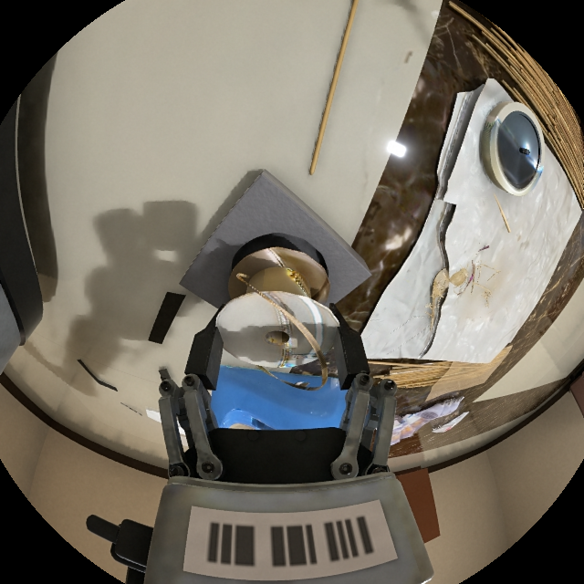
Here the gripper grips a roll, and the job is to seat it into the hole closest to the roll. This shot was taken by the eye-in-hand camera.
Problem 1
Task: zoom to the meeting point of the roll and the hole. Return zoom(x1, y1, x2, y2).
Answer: zoom(150, 190, 370, 410)
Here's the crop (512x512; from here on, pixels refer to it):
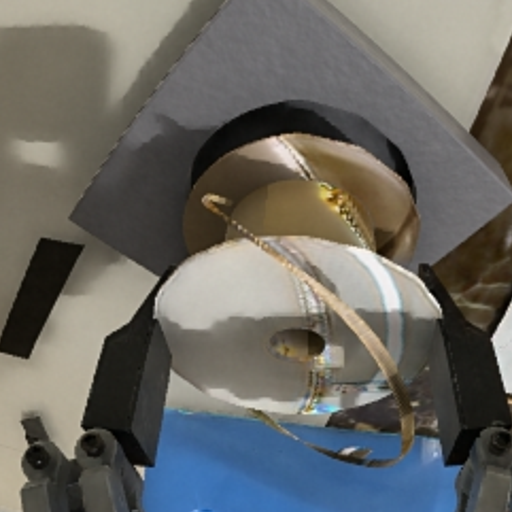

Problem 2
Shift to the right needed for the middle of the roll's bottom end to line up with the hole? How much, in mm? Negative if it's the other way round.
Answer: -0.8

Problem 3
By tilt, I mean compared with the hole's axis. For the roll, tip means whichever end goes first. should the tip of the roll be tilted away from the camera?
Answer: yes

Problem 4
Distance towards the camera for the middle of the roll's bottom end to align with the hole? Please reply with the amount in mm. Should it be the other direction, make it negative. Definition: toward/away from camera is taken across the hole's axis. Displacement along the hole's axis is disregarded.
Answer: 0.4
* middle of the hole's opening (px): (300, 208)
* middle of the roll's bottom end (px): (301, 235)
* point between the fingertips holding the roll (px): (298, 260)
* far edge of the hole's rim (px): (297, 294)
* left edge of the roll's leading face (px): (183, 231)
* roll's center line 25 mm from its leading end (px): (300, 294)
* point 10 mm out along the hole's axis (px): (299, 226)
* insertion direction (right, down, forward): [-0.02, -0.61, 0.79]
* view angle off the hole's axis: 34.4°
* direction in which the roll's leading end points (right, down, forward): [-0.02, -0.68, 0.74]
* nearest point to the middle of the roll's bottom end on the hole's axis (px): (299, 234)
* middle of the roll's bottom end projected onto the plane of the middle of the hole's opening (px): (302, 209)
